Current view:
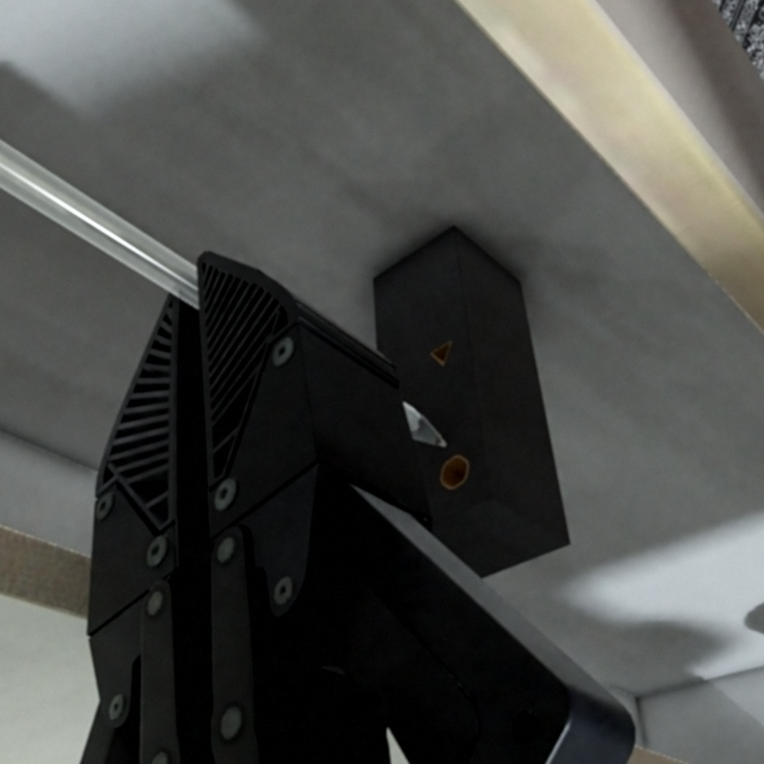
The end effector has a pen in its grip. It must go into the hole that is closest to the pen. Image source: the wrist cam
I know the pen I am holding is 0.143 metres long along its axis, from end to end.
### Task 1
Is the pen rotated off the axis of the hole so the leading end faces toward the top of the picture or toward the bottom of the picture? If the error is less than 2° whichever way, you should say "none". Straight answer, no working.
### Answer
none
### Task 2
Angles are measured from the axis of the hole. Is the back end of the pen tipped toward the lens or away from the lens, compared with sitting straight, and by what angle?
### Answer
Away from the lens, 2°
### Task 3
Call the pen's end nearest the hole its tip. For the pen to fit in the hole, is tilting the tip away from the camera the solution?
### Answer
Yes
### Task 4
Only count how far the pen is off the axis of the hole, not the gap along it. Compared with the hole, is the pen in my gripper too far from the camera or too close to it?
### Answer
It's too close to the camera.
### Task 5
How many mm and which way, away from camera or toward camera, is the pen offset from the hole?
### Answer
6 mm toward the camera.
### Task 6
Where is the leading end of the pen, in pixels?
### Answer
x=444, y=444
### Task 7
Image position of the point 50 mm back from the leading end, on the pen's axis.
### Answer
x=311, y=360
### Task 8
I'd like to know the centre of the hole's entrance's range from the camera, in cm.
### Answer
25.2 cm
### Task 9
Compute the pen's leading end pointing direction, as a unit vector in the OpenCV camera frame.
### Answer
[0.68, 0.45, 0.59]
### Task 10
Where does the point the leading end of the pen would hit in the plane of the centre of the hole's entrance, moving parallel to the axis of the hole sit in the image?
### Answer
x=476, y=463
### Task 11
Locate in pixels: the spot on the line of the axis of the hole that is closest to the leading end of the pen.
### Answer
x=422, y=453
